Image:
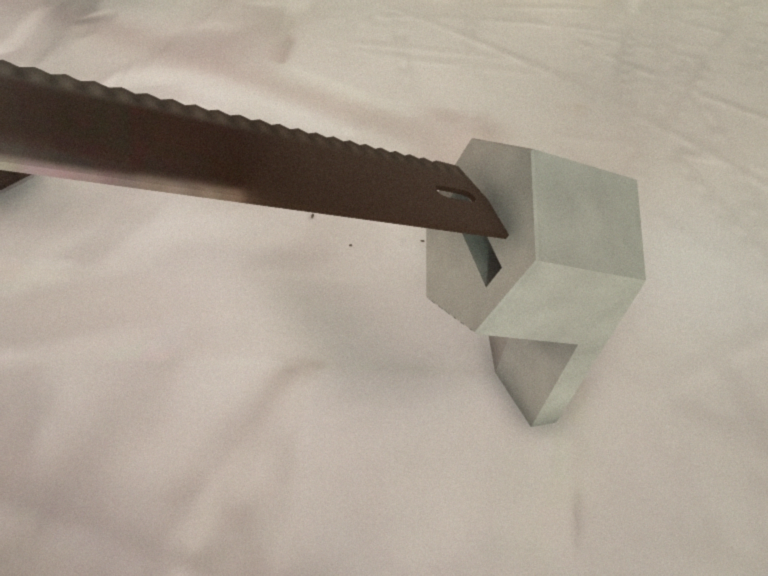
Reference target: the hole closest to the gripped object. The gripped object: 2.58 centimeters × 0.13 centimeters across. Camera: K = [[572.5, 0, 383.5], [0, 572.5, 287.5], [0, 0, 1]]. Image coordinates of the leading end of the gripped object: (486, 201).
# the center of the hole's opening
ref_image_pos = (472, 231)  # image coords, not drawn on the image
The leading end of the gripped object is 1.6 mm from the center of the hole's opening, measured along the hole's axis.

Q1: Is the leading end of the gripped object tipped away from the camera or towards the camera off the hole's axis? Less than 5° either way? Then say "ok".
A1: Away

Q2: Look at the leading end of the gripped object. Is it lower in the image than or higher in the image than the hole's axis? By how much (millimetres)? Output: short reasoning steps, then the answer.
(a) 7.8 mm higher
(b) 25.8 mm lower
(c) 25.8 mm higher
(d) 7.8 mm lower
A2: Leading end at (486, 201), hole at (472, 231)
Gap along the axis ≈ 1.6 mm
Pushed straight in, it lands at (491, 203)
Its miss has a component of 32.1 px up in the image
Scale that way ≈ 4.1 px/mm
Offset = 32.1 / 4.1 = 7.8 mm
So: a

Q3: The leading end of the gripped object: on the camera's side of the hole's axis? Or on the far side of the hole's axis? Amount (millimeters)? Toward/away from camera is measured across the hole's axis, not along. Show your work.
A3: Leading end at (486, 201), hole at (472, 231)
Gap along the axis ≈ 1.6 mm
Pushed straight in, it lands at (491, 203)
Its miss has a component of 12.1 px towards the camera
Scale that way ≈ 2.35 px/mm
Offset = 12.1 / 2.35 = 5.1 mm
So: Camera's side, 5.1 mm

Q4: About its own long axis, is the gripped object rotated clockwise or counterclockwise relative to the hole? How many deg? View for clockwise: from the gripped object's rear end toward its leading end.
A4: Counterclockwise, 3°
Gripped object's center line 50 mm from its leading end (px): (301, 167)
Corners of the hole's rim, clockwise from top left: (460, 181), (502, 267), (486, 287), (447, 201)
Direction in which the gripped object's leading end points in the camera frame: [0.81, 0.04, 0.59]
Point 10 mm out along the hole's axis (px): (439, 225)
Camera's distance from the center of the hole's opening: 14.7 cm
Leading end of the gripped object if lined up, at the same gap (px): (467, 230)
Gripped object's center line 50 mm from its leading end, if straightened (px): (287, 155)
